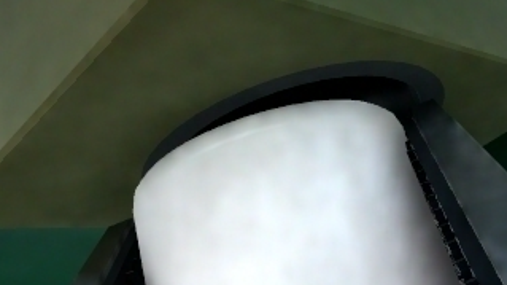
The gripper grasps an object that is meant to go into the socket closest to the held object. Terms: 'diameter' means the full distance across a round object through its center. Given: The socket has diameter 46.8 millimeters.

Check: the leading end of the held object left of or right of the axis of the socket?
left
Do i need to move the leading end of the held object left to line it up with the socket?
no
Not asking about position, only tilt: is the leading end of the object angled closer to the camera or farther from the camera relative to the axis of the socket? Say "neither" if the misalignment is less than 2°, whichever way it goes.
closer
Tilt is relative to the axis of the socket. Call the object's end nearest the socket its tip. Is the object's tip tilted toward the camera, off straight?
Yes.
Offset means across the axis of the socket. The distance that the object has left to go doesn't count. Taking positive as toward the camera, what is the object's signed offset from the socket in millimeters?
+9 mm
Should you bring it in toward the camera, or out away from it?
Out away from it
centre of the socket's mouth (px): (298, 146)
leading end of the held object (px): (267, 157)
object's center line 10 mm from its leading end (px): (284, 215)
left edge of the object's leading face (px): (139, 197)
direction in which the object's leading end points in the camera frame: [-0.28, -0.83, 0.49]
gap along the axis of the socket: 0.004 m
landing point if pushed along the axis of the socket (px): (262, 137)
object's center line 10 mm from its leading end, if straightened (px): (284, 215)
